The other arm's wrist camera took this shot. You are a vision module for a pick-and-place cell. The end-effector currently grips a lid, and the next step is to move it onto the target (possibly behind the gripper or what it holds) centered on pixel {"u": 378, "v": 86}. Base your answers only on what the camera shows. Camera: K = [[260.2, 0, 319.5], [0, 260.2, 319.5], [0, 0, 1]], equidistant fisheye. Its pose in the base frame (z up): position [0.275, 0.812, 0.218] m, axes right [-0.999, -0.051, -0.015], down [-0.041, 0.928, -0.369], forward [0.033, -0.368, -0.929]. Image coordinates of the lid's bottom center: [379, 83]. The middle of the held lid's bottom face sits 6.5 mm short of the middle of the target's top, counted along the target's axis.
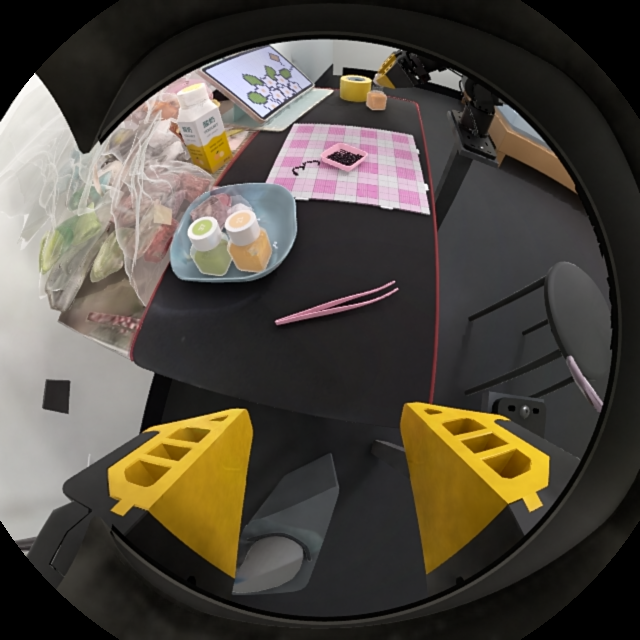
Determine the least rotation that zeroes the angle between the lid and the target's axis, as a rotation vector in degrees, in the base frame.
[10, 12, 0]
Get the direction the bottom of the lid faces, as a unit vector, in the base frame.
[0.20, -0.16, -0.97]
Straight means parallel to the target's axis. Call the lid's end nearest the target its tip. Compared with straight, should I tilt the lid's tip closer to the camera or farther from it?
Closer to the camera.
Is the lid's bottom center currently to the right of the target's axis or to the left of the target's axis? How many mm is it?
Right, 3.0 mm
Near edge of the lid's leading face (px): [379, 85]
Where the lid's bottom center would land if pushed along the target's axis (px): [379, 86]
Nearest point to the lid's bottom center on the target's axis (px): [378, 83]
